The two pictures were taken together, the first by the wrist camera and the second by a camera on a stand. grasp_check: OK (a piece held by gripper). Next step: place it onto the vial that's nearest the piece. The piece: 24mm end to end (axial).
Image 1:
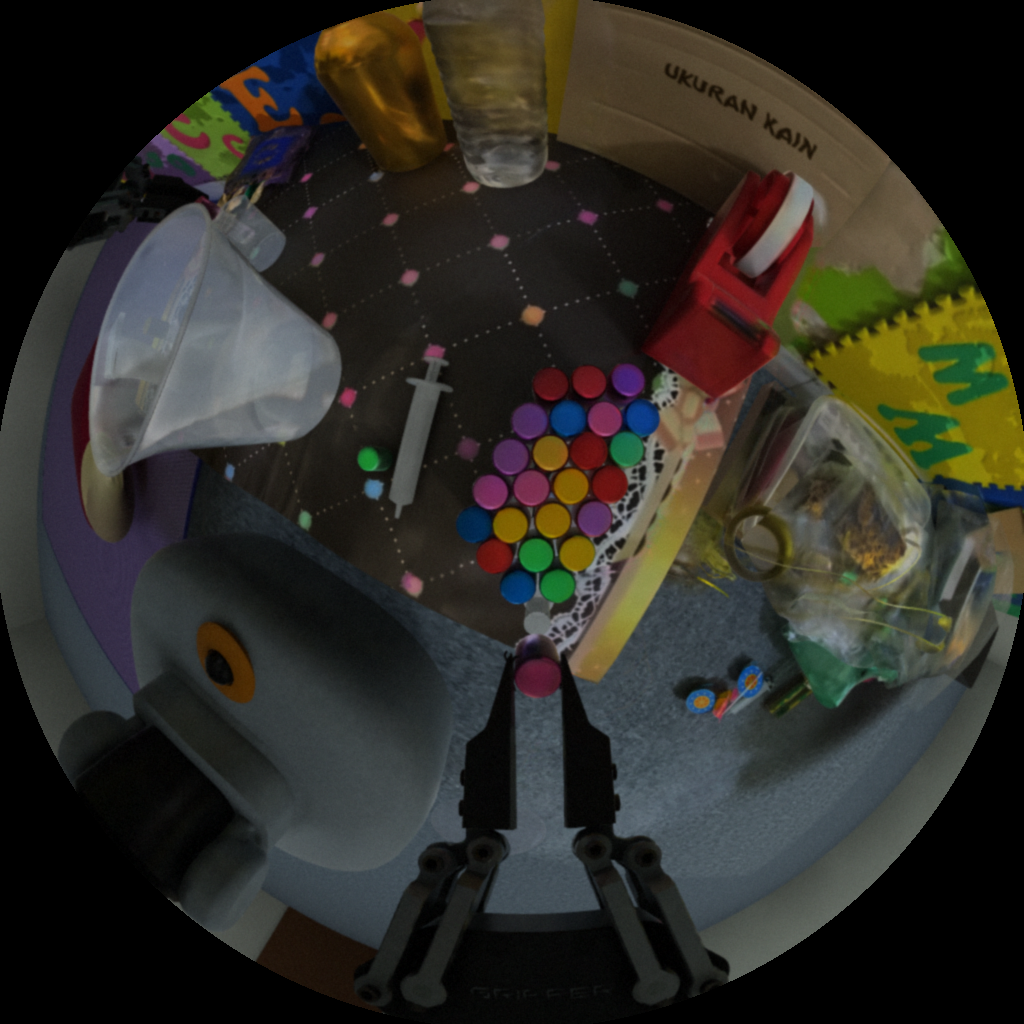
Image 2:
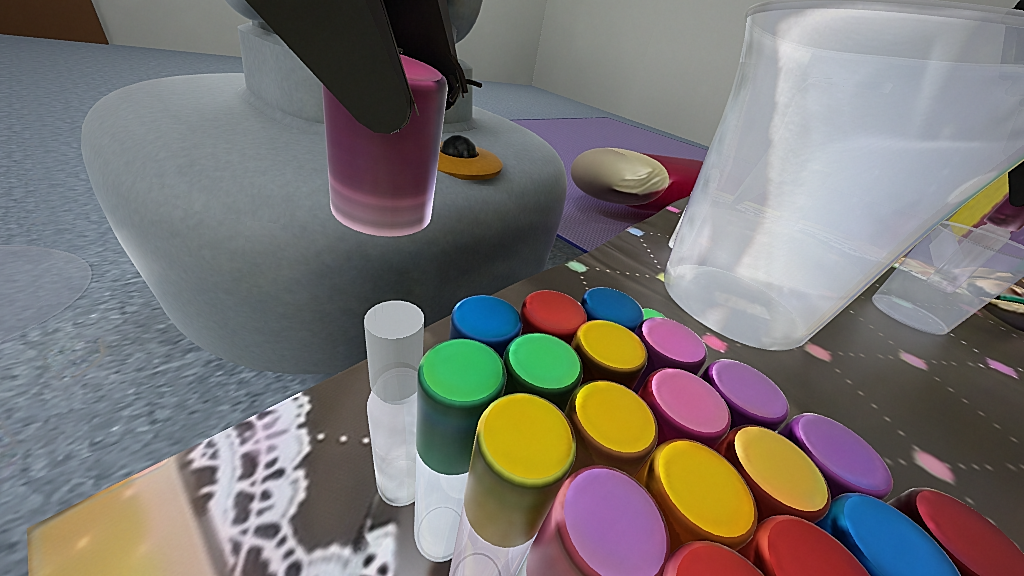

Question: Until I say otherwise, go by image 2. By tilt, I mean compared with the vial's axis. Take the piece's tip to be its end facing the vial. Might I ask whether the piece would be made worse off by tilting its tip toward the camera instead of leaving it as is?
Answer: No

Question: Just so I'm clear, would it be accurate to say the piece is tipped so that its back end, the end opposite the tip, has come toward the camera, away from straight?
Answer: Yes

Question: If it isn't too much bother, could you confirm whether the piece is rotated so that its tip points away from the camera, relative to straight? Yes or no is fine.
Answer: Yes

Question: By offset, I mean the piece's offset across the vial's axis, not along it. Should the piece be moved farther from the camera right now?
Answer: No

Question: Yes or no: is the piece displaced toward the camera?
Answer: No

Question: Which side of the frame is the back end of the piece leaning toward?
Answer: Right

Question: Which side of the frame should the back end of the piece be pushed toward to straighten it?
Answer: Left

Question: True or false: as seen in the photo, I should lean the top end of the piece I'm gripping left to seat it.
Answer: True

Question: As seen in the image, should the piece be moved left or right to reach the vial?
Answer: Right
